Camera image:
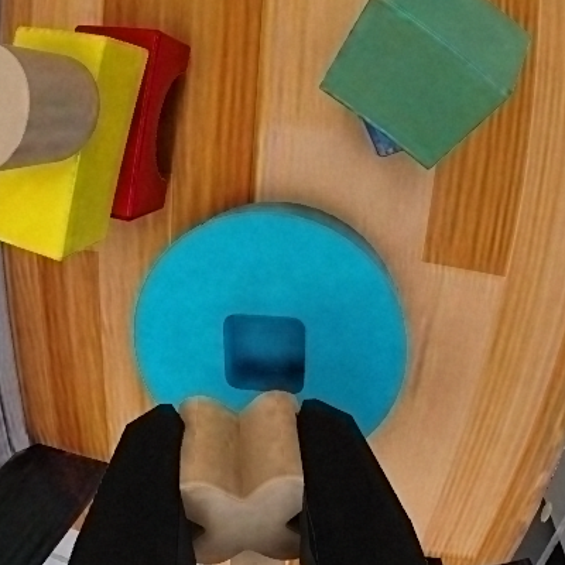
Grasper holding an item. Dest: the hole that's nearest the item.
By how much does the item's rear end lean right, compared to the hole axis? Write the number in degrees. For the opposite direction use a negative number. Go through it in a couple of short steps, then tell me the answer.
Leading end at (240, 438)
20 mm back along its center line: (244, 508)
If it were straight, that would be at (217, 495)
The difference has a component of 29.5 px right
At about 5.17 px/mm, that's 29.5 / 5.17 = 5.7 mm
Its rear end leans asin(5.7 / 20) = 17° that way, so its leading end points left
Final answer: +17
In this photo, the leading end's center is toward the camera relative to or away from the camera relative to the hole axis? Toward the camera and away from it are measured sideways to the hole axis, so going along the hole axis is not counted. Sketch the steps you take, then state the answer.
Leading end at (240, 438), hole at (264, 354)
Gap along the axis ≈ 52.6 mm
Pushed straight in, it lands at (277, 346)
Its miss has a component of 12.9 px toward the camera
Scale that way ≈ 2.83 px/mm
Offset = 12.9 / 2.83 = 4.6 mm
Final answer: Toward
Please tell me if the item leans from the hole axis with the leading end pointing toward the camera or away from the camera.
Toward
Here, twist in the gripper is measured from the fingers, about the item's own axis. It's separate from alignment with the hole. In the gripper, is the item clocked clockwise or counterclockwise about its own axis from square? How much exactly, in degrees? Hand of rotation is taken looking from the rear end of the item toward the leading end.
Counterclockwise, 1 degree
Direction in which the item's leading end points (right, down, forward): [-0.01, -0.54, 0.84]
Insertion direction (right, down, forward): [0.24, -0.40, 0.88]
